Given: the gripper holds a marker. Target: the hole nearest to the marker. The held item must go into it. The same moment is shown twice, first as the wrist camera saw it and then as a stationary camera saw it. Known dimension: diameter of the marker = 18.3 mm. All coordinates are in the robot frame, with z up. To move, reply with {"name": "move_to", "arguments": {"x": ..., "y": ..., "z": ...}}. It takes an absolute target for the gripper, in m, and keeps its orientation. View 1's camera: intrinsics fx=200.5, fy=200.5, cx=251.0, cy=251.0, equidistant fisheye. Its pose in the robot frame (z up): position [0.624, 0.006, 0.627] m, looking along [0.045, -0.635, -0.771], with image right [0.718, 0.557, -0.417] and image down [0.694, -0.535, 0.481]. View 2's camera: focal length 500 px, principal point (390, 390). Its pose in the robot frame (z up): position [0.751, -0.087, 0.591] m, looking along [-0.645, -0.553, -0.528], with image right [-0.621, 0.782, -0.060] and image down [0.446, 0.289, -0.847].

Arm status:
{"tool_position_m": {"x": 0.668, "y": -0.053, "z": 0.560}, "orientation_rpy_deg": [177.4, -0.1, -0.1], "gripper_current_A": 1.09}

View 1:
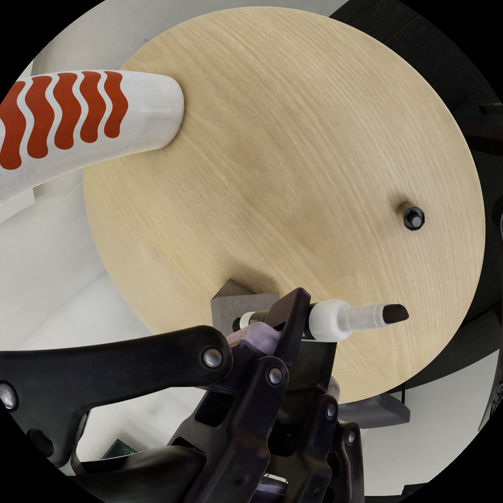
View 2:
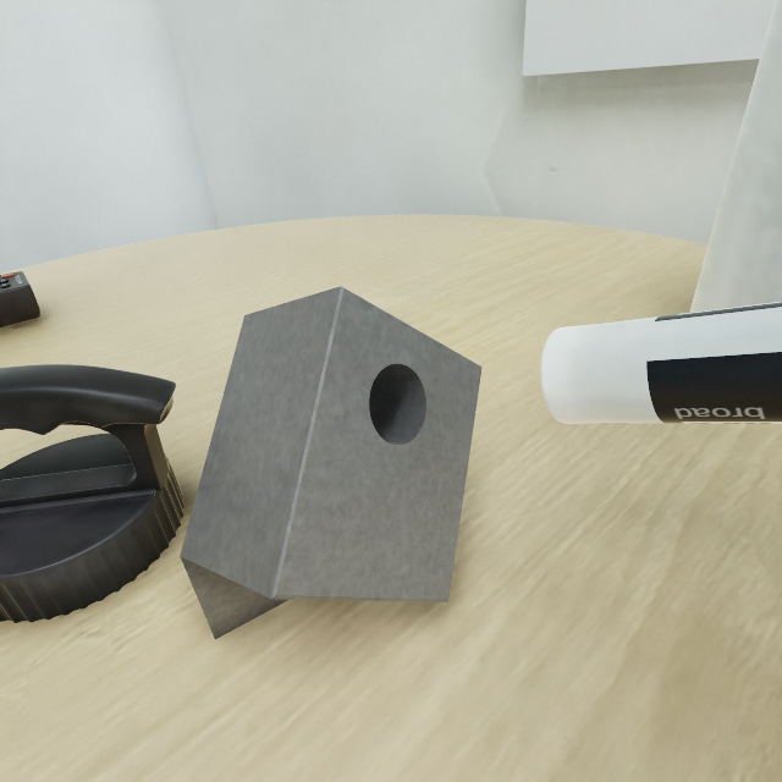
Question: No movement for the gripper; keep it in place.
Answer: {"name": "move_to", "arguments": {"x": 0.668, "y": -0.053, "z": 0.560}}
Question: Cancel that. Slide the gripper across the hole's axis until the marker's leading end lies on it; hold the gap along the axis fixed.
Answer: {"name": "move_to", "arguments": {"x": 0.675, "y": -0.052, "z": 0.559}}
